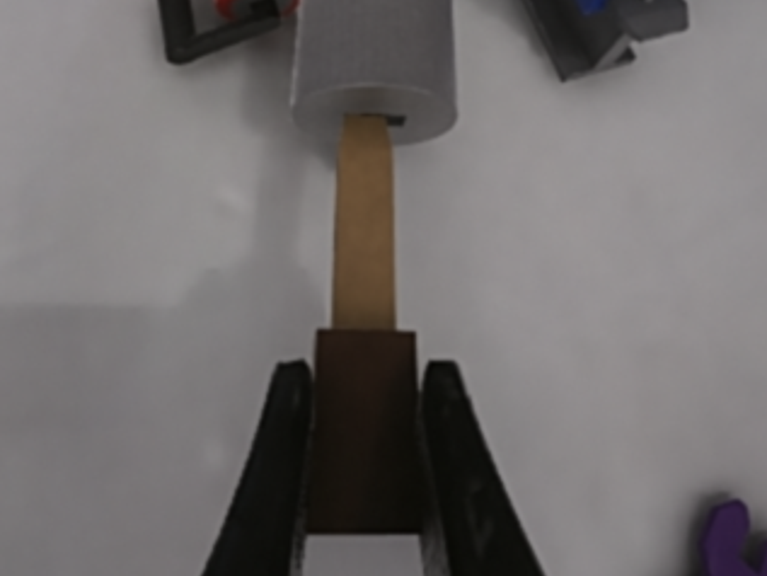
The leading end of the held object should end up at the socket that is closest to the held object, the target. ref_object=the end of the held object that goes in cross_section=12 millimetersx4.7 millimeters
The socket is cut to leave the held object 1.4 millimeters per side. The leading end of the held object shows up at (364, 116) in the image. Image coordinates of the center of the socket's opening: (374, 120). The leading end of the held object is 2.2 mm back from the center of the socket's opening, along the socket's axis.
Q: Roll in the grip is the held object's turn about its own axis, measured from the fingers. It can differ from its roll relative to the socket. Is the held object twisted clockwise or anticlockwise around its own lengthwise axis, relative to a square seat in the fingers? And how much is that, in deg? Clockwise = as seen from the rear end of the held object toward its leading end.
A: clockwise, 6 degrees
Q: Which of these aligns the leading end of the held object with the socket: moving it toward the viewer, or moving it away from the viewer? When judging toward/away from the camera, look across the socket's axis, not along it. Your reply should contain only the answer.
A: away
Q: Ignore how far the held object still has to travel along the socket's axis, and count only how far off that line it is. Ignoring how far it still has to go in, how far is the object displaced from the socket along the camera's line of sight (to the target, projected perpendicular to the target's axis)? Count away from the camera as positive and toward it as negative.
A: -7.9 mm
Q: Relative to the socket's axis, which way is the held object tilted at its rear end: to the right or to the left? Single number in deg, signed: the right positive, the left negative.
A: 1
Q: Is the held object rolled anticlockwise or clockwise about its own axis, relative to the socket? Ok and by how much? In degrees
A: clockwise, 3 degrees
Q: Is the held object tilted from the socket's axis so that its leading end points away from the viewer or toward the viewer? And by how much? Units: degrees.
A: away, 7 degrees
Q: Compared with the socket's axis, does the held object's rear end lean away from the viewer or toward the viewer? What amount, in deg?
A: toward, 7 degrees
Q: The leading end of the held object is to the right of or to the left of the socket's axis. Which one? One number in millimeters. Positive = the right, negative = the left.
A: -2.2
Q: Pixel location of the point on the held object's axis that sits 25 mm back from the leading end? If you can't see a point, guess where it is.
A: (363, 226)
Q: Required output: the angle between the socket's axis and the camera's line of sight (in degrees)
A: 69 degrees
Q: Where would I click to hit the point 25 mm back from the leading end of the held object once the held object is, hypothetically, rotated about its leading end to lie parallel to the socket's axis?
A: (362, 229)
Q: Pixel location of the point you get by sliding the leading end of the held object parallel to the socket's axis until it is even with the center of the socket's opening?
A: (365, 107)
